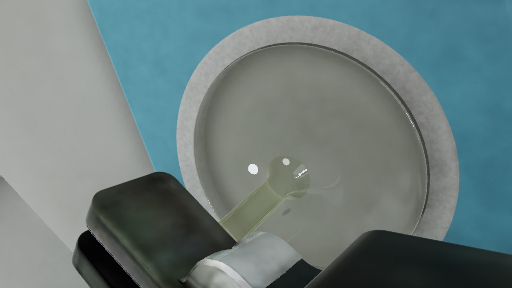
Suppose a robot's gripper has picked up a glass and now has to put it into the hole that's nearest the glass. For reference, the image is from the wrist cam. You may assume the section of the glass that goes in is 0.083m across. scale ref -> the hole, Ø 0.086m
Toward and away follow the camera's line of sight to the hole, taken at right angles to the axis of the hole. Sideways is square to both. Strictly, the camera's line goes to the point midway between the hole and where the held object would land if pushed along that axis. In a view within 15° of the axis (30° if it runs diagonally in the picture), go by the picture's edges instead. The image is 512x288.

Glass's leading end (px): (297, 168)
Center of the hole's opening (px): (297, 168)
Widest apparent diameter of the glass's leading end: 248 px
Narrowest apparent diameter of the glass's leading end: 214 px
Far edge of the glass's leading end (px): (231, 231)
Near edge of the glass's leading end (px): (387, 84)
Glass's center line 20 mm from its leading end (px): (272, 191)
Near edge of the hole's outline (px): (388, 82)
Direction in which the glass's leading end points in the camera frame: [0.45, -0.30, 0.84]
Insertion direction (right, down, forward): [0.45, -0.31, 0.84]
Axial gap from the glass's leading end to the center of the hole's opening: 2.3 mm
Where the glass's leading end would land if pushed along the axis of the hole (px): (300, 166)
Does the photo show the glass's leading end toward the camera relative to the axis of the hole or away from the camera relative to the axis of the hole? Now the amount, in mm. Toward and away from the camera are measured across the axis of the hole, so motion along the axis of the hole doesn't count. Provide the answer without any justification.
Toward, 1.6 mm
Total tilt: 0°
